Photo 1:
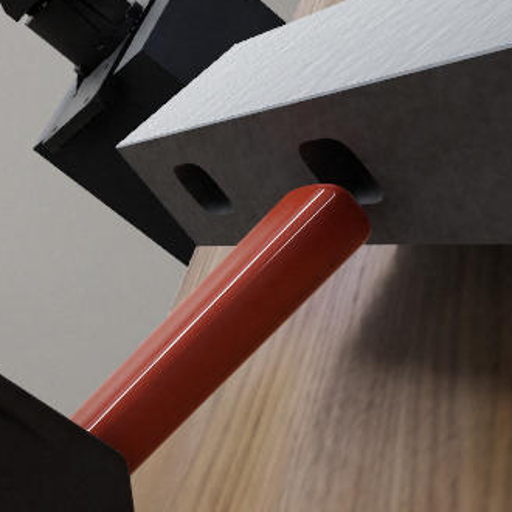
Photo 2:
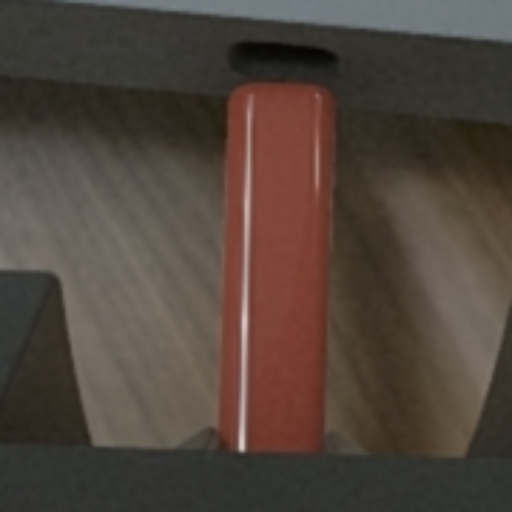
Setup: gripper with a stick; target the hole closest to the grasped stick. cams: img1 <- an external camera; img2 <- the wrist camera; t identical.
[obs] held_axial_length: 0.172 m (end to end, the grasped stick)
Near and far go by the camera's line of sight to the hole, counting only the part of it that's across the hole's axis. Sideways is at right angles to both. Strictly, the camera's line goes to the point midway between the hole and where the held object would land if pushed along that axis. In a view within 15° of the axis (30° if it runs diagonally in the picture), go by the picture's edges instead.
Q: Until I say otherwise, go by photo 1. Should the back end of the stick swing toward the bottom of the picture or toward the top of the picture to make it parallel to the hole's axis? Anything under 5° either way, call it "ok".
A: ok
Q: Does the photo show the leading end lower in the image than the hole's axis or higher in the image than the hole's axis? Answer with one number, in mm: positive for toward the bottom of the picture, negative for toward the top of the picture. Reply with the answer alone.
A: 4.0
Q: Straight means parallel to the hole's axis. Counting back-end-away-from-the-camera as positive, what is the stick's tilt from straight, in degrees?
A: -4.5 degrees
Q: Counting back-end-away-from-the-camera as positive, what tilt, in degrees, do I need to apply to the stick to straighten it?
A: 4.5 degrees
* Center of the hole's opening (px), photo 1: (339, 172)
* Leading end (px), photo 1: (339, 203)
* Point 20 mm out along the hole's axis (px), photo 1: (260, 248)
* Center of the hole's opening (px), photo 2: (283, 62)
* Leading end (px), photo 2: (282, 90)
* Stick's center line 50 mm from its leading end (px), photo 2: (273, 373)
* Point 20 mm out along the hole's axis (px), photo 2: (271, 161)
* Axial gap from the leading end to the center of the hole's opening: 3.8 mm
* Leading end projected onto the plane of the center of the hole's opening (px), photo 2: (284, 72)
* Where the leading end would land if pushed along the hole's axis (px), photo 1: (353, 189)
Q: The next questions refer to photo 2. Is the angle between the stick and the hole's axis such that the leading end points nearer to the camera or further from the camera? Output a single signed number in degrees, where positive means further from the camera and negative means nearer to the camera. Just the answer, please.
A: -0.2
